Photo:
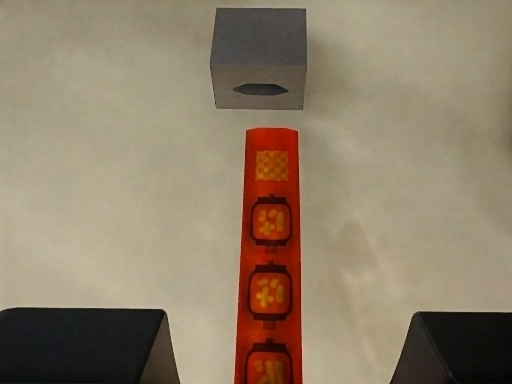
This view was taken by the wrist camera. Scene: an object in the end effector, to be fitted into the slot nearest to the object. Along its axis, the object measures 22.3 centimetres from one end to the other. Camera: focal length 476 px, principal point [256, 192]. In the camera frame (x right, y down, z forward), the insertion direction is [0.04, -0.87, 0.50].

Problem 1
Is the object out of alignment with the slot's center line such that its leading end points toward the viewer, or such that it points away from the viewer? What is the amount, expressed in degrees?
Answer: toward, 3°

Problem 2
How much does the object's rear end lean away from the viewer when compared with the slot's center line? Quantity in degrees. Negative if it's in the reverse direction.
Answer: 3

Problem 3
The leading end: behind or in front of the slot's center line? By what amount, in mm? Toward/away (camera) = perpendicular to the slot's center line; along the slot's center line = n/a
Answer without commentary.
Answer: behind, 7 mm

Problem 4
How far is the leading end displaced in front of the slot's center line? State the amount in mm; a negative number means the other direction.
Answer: -7

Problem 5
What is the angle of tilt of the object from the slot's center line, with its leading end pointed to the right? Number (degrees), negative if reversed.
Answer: -1

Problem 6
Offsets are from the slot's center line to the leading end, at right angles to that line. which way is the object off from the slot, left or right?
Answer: right

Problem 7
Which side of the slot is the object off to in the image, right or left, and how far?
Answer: Right, 6 mm
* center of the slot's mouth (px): [260, 89]
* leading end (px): [271, 130]
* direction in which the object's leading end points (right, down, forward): [0.03, -0.89, 0.45]
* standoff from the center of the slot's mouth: 16 mm
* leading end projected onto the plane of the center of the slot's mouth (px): [272, 101]
